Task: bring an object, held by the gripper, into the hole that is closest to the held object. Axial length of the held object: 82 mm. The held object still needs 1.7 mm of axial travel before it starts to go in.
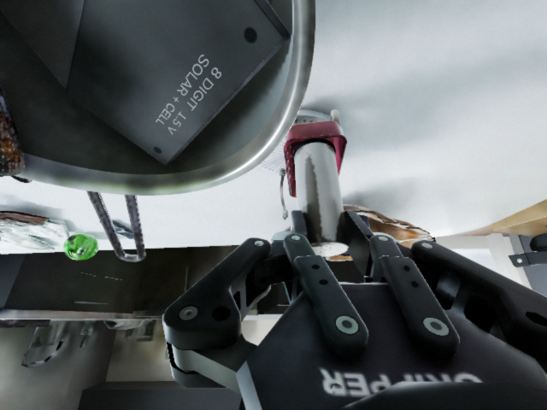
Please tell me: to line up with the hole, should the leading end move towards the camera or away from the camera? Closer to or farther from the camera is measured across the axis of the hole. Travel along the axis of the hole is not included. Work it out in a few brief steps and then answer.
Leading end at [313, 152], hole at [313, 173]
Gap along the axis ≈ 1.7 mm
Pushed straight in, it lands at [313, 150]
Its miss has a component of 22.3 px towards the camera
Scale that way ≈ 0.64 px/mm
Offset = 22.3 / 0.64 = 34.8 mm
=> away
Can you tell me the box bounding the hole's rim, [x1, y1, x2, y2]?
[285, 137, 345, 197]
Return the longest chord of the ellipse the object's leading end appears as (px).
43
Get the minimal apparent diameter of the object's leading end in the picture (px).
27
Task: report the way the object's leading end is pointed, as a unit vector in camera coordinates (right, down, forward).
[0.00, -0.88, 0.48]
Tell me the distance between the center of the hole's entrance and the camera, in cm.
23.8 cm
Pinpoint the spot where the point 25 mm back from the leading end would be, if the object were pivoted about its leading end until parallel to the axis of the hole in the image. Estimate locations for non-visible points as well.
[316, 179]
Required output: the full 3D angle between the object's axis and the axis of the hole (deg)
4
